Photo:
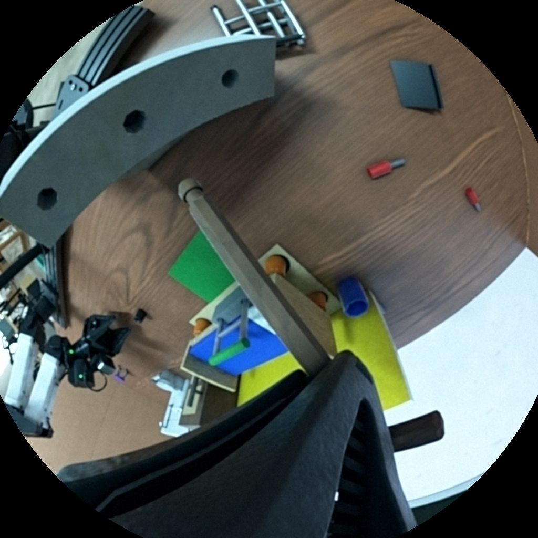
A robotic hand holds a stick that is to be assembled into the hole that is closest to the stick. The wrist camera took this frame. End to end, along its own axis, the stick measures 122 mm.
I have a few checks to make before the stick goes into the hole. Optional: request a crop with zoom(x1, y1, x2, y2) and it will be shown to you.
zoom(100, 100, 260, 260)
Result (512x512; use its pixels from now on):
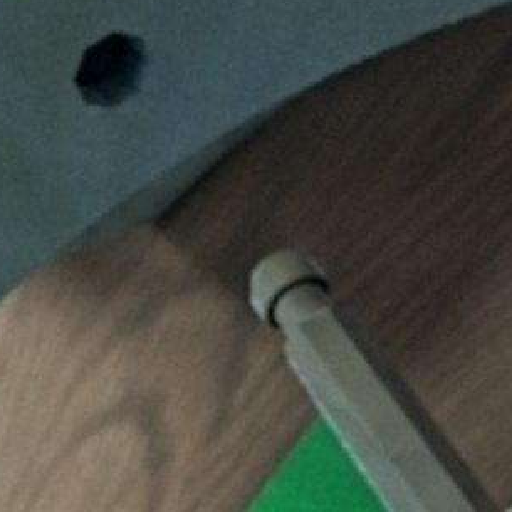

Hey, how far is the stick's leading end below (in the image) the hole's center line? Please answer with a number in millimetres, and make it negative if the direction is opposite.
+6.3

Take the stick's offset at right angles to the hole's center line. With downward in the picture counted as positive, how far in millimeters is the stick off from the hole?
+6.3 mm

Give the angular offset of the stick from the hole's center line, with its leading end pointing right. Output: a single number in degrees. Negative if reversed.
+6

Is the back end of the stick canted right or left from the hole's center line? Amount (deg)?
left, 6°

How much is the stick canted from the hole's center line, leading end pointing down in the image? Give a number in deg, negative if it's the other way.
-6

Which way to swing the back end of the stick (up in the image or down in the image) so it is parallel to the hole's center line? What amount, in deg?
up, 6°

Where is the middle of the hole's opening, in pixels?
(113, 70)

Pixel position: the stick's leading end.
(275, 270)

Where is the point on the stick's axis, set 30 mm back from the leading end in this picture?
(417, 473)

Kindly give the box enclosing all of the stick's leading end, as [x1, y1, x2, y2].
[247, 245, 303, 294]

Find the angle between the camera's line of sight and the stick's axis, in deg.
49°

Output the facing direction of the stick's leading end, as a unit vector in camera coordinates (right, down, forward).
[-0.60, -0.79, 0.14]

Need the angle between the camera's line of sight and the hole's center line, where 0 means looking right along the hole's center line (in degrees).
21°

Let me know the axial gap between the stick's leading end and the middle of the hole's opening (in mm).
66.2 mm

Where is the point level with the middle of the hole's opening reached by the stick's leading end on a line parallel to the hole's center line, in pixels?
(114, 105)

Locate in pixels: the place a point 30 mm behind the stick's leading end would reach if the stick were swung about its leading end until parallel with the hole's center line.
(440, 438)
